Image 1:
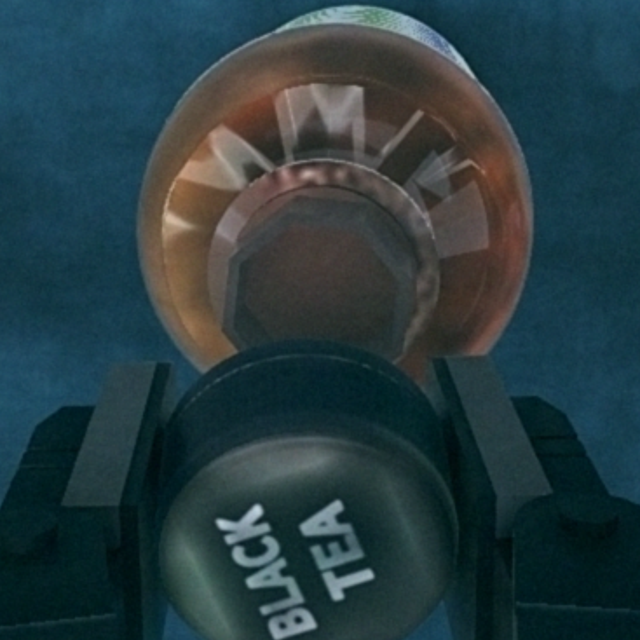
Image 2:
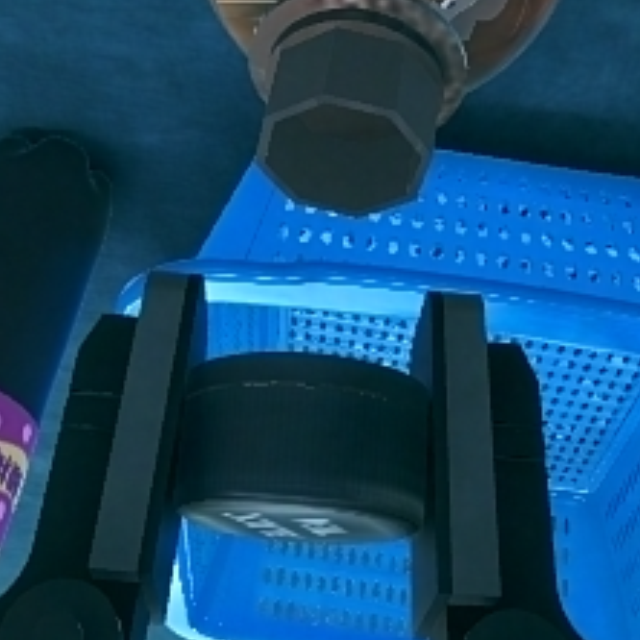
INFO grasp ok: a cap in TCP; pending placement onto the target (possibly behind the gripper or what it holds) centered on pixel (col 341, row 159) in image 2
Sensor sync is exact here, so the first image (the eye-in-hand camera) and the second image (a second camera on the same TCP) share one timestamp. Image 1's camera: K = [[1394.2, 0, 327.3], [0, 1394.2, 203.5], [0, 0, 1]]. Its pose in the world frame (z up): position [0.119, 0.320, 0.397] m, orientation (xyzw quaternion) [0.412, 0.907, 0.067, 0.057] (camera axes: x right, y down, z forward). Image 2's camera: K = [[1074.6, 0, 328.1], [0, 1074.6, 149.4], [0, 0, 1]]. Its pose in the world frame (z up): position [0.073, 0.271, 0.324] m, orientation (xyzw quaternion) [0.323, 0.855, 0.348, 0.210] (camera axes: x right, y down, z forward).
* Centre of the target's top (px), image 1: x=316, y=306
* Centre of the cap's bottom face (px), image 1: x=303, y=461
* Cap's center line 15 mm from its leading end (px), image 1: x=306, y=551
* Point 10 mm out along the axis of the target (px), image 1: x=311, y=326
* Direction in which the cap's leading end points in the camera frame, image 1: [-0.04, -0.40, 0.91]
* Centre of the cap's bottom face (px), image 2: x=307, y=387
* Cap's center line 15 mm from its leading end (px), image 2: x=298, y=514
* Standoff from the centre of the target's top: 29.6 mm
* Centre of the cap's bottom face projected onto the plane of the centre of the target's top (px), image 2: x=338, y=204
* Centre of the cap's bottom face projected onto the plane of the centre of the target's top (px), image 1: x=319, y=379
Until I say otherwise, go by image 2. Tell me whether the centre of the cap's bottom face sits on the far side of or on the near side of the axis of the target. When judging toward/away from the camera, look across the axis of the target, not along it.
Far side
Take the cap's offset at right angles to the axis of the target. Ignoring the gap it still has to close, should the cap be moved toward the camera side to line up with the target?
Yes
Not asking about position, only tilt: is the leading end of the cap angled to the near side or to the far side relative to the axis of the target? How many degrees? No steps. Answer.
Near side, 14°
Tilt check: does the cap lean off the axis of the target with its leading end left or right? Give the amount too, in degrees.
Left, 5°
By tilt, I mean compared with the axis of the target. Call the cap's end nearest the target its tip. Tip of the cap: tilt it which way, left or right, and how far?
5° to the right
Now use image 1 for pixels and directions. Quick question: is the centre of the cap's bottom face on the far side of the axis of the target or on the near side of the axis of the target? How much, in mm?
Far side, 9.2 mm
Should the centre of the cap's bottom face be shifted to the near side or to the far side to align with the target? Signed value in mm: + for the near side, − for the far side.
9.2
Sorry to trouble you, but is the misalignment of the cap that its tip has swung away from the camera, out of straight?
No
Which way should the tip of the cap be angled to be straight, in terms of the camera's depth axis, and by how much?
Away from the camera, 13°
